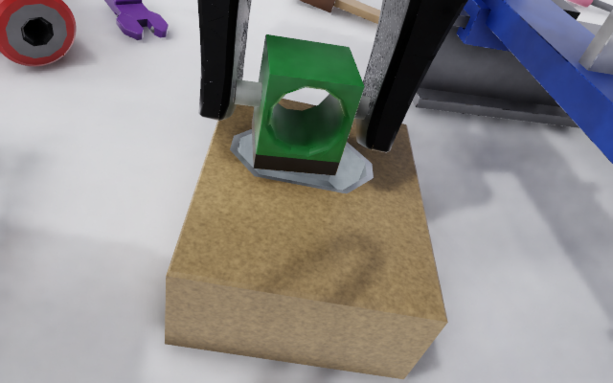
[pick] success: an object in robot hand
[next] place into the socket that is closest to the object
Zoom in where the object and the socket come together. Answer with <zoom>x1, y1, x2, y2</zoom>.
<zoom>170, 20, 450, 300</zoom>
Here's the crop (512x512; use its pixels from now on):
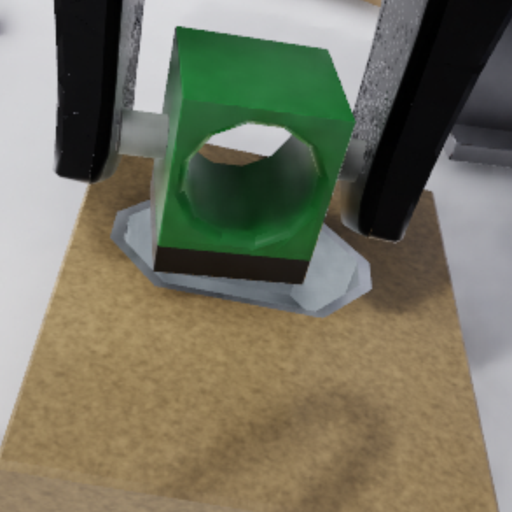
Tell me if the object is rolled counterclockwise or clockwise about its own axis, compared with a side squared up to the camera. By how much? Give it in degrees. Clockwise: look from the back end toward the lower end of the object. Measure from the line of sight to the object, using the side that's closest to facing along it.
13° counterclockwise
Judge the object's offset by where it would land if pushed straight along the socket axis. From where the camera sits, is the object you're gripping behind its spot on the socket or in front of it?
In front
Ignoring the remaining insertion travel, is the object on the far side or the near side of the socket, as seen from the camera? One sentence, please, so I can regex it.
It is on the near side.
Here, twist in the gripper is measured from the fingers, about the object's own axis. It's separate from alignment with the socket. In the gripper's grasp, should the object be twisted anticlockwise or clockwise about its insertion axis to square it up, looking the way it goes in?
Clockwise
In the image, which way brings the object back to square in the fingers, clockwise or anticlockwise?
clockwise
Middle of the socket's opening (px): (244, 250)
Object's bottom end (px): (223, 237)
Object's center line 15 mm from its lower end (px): (243, 152)
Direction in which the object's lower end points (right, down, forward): [-0.21, 0.73, 0.65]
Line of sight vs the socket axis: 53°
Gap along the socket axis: 4 mm
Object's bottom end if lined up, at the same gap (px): (249, 232)
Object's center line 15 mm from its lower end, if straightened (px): (243, 153)
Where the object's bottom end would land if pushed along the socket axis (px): (218, 255)
